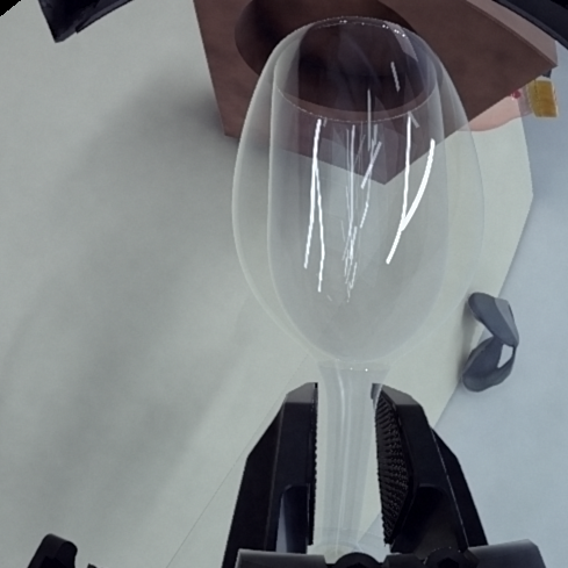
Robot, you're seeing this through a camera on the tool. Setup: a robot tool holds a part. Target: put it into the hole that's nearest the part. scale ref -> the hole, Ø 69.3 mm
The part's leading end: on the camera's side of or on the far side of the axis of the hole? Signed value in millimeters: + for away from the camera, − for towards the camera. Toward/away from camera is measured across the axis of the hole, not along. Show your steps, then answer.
Leading end at [355, 78], hole at [328, 57]
Gap along the axis ≈ 8.5 mm
Pushed straight in, it lands at [361, 63]
Its miss has a component of 5.0 px towards the camera
Scale that way ≈ 1.72 px/mm
Offset = 5.0 / 1.72 = 2.9 mm
Answer: -2.9
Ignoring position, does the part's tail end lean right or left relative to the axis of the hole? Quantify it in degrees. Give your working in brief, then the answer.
Leading end at [355, 78]
50 mm back along its center line: [358, 203]
If it were straight, that would be at [312, 199]
The difference has a component of 42.8 px right
At about 3.48 px/mm, that's 42.8 / 3.48 = 12.3 mm
Its tail end leans asin(12.3 / 50) = 14° that way, so its leading end points left
Answer: Right, 14°
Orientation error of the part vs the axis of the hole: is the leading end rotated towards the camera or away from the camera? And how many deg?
Away, 6°
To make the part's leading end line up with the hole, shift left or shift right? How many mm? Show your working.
Leading end at [355, 78], hole at [328, 57]
Gap along the axis ≈ 8.5 mm
Pushed straight in, it lands at [361, 63]
Its miss has a component of 32.1 px right
Scale that way ≈ 2.91 px/mm
Offset = 32.1 / 2.91 = 11.0 mm
Answer: Left, 11.0 mm
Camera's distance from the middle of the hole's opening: 13.1 cm
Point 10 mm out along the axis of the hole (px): [321, 75]
